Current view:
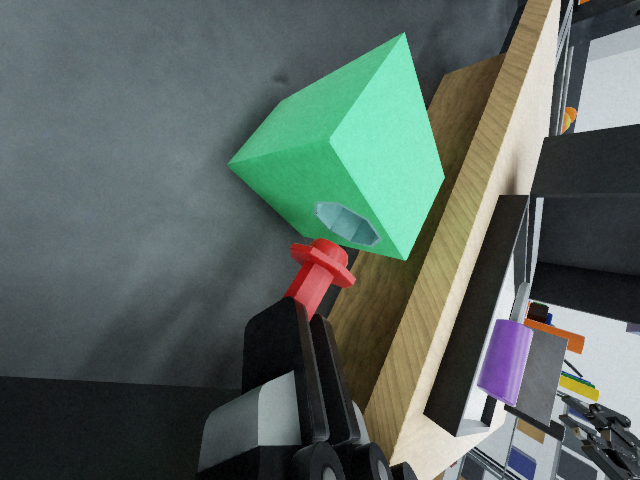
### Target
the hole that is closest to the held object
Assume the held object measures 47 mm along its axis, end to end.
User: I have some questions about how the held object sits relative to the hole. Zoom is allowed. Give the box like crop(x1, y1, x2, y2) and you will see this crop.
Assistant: crop(270, 170, 450, 350)
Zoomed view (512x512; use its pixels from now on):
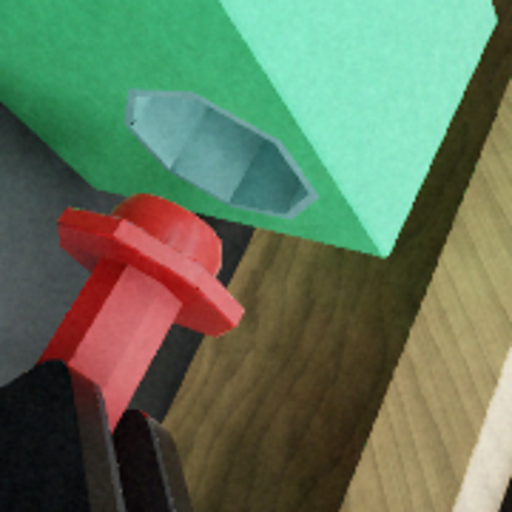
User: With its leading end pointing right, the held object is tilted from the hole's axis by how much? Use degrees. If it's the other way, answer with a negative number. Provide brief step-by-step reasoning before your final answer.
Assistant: Leading end at [175, 223]
20 mm back along its center line: [106, 341]
If it were straight, that would be at [106, 341]
The difference has a component of 0.1 px right
At about 7.17 px/mm, that's 0.1 / 7.17 = 0.0 mm
Its rear end leans asin(0.0 / 20) = 0° that way
Answer: 0
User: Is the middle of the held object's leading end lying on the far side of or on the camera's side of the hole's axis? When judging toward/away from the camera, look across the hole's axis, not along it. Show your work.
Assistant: Leading end at [175, 223], hole at [214, 157]
Gap along the axis ≈ 13.5 mm
Pushed straight in, it lands at [217, 151]
Its miss has a component of 6.9 px towards the camera
Scale that way ≈ 2.5 px/mm
Offset = 6.9 / 2.5 = 2.8 mm
Answer: camera's side
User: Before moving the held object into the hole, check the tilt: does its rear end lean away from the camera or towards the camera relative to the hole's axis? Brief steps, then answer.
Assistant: If it were straight, the held object would be seen about 74° from end-on
It's seen about 71° from end-on
Its rear end leans 74 - 71 = 3° towards the camera, so its leading end points away from the camera
Answer: towards
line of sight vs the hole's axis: 67 degrees
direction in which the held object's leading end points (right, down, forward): [0.49, -0.80, 0.34]
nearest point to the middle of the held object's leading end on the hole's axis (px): [173, 228]
